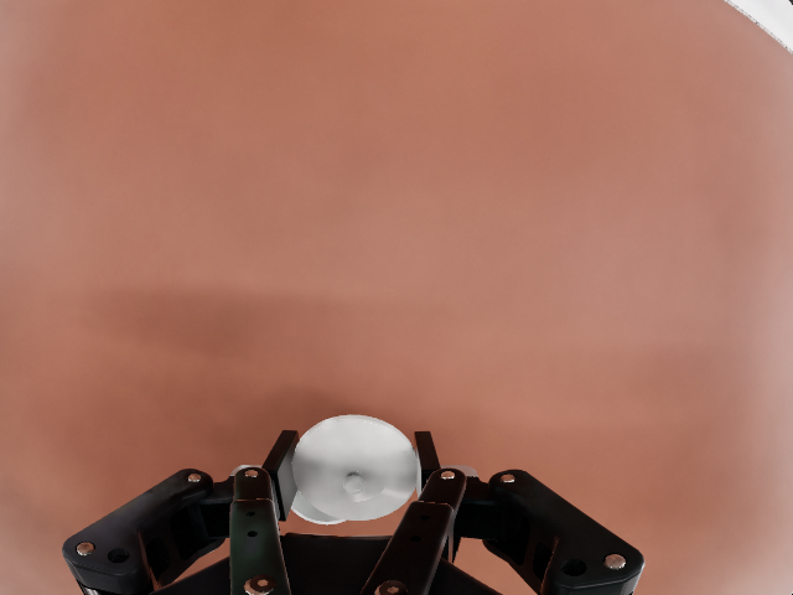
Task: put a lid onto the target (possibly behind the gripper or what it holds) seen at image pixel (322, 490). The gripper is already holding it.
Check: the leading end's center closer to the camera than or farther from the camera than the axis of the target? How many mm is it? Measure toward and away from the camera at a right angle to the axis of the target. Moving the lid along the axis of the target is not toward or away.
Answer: Closer, 30.9 mm

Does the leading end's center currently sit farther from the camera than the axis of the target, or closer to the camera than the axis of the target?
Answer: Closer
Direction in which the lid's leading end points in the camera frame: [-0.06, -0.15, 0.99]
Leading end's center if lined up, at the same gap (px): (314, 521)
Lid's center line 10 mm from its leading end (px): (354, 483)
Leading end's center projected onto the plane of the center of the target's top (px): (358, 442)
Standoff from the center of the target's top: 28.9 mm

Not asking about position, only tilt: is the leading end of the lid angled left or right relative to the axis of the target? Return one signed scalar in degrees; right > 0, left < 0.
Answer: -3

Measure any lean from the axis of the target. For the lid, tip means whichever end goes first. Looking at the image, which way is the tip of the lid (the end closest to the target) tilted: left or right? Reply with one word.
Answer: left
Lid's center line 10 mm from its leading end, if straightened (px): (353, 480)
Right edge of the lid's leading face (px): (416, 478)

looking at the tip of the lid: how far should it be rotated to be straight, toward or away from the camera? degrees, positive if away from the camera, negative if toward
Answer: +8°
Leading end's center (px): (355, 468)
